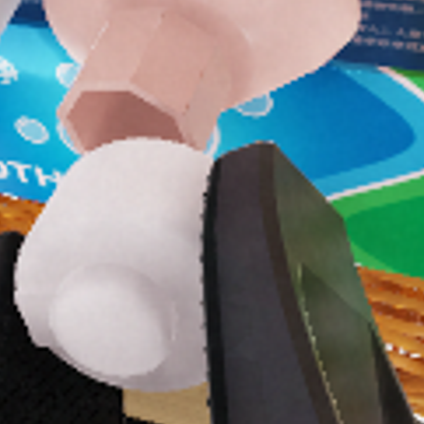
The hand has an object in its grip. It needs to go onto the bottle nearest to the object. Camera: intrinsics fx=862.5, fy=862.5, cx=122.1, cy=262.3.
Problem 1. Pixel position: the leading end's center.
(159, 229)
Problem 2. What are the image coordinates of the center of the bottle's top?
(128, 135)
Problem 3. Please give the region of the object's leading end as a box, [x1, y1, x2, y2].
[56, 134, 268, 313]
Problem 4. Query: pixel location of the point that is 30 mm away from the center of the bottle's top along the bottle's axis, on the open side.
(35, 327)
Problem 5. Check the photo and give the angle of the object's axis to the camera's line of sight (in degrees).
39 degrees
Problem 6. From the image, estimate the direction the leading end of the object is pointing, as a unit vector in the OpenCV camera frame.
[0.27, -0.60, 0.75]
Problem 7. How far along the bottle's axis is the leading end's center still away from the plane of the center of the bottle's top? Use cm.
1.5 cm
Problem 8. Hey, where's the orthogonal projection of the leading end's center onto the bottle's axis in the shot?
(85, 224)
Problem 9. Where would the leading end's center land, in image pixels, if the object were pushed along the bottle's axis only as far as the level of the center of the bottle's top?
(200, 136)
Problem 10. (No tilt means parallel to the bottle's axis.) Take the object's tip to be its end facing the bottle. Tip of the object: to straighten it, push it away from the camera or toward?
Toward
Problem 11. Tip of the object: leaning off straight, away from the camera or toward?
Away
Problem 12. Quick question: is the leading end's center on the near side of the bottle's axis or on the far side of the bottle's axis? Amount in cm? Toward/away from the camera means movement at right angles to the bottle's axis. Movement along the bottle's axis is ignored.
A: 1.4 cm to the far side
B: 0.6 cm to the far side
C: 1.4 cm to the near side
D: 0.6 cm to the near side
D
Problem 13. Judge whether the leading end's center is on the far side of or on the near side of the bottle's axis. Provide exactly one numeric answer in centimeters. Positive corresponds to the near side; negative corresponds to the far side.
0.6
